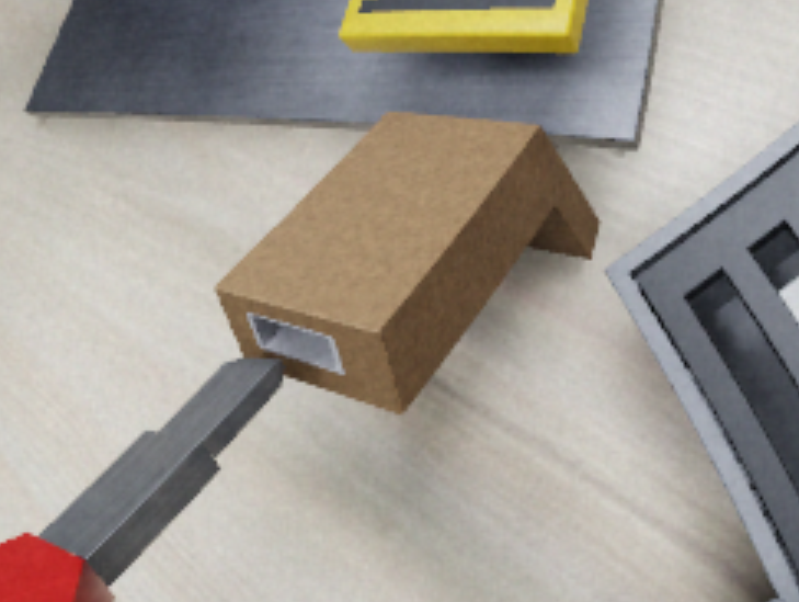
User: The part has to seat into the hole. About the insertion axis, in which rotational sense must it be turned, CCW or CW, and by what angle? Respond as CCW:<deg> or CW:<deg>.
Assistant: CW:16
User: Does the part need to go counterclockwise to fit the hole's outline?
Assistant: No
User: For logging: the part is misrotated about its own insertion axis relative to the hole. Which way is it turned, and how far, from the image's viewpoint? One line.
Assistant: counterclockwise 16 degrees
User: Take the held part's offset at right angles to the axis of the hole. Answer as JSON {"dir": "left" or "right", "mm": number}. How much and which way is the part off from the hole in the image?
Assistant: {"dir": "left", "mm": 1.5}
